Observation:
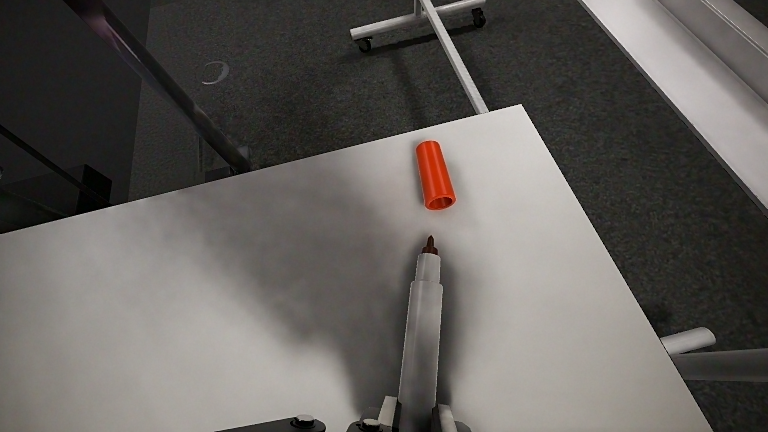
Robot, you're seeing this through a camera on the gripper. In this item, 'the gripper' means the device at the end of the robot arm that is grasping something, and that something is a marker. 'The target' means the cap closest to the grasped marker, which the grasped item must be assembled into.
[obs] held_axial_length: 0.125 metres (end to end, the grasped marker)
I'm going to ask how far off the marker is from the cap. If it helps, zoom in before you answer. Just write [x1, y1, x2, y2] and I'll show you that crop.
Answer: [350, 160, 490, 300]
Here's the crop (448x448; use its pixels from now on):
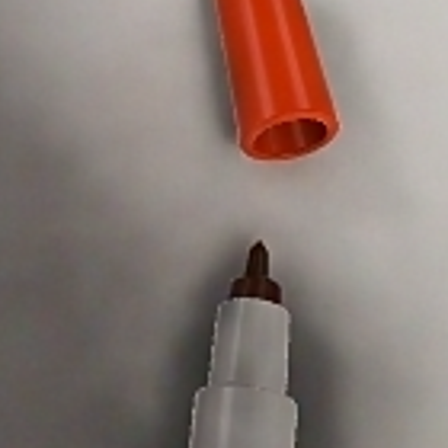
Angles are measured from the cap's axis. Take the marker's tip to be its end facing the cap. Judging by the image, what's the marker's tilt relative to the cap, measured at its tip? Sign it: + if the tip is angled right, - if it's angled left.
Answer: 15°
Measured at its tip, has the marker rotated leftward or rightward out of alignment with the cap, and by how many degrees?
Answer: Rightward, 15°
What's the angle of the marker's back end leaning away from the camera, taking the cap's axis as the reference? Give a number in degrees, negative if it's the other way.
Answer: -5
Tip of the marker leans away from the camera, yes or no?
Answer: Yes
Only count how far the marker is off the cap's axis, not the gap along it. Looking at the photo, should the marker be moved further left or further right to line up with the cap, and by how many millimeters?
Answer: Further right, 8.3 mm
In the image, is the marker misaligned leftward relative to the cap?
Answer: Yes
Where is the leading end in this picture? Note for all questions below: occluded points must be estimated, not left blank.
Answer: (259, 239)
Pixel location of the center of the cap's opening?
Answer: (290, 138)
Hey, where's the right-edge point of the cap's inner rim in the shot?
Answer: (327, 130)
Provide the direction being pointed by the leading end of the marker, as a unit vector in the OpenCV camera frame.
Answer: [0.15, -0.88, 0.45]
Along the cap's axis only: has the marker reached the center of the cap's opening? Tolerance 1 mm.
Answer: no
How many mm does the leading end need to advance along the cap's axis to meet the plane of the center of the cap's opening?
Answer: 15.4 mm
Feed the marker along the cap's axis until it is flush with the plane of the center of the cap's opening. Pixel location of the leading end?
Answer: (241, 154)
